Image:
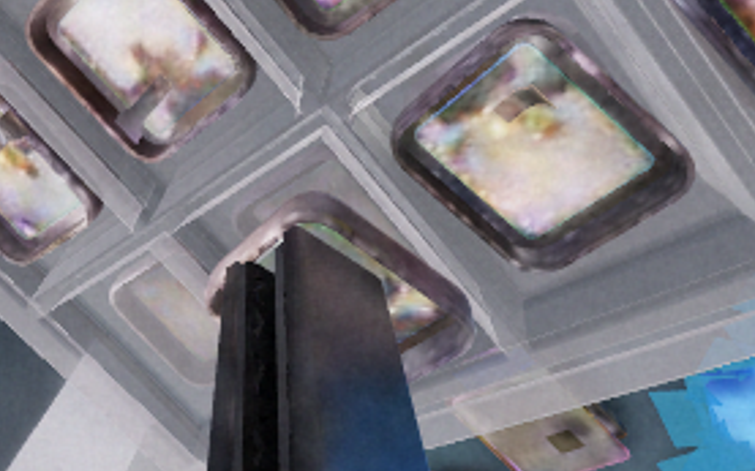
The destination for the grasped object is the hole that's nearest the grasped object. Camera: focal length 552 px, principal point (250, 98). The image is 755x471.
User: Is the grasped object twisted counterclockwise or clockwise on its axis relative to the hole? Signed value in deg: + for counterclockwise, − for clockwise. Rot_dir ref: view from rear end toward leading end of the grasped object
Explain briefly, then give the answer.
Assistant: Across its leading end, its midline runs from (252, 228) to (414, 342)
Matched to the hole, that would run from (266, 218) to (399, 349)
So it's rolled about 11° counterclockwise
Answer: 11

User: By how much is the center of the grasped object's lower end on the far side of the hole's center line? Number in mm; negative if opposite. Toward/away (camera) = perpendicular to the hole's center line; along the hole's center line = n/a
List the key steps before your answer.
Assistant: Leading end at (336, 287), hole at (325, 294)
Gap along the axis ≈ 5.4 mm
Pushed straight in, it lands at (339, 270)
Its miss has a component of 26.9 px closer to the camera
Scale that way ≈ 3.41 px/mm
Offset = 26.9 / 3.41 = 7.9 mm
Answer: -7.9

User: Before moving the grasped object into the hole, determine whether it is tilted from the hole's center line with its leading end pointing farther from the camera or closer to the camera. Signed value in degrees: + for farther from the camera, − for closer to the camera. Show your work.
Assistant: Leading end at (336, 287)
10 mm back along its center line: (333, 325)
If it were straight, that would be at (329, 321)
The difference has a component of 3.2 px farther from the camera
At about 3.74 px/mm, that's 3.2 / 3.74 = 0.9 mm
Its rear end leans asin(0.9 / 10) = 5° that way, so its leading end points closer to the camera
Answer: -5

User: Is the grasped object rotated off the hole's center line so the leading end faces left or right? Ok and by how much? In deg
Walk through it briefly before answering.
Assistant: Leading end at (336, 287)
10 mm back along its center line: (333, 325)
If it were straight, that would be at (329, 321)
The difference has a component of 4.1 px right
At about 5.14 px/mm, that's 4.1 / 5.14 = 0.8 mm
Its rear end leans asin(0.8 / 10) = 5° that way, so its leading end points left
Answer: left, 5 degrees

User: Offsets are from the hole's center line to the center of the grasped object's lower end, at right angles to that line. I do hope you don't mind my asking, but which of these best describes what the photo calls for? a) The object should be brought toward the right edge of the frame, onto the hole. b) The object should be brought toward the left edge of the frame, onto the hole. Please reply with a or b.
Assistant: b

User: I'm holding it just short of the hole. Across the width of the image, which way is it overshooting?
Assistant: To the right.
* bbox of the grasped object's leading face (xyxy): [202, 174, 484, 377]
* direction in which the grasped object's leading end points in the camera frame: [0.19, -0.48, 0.86]
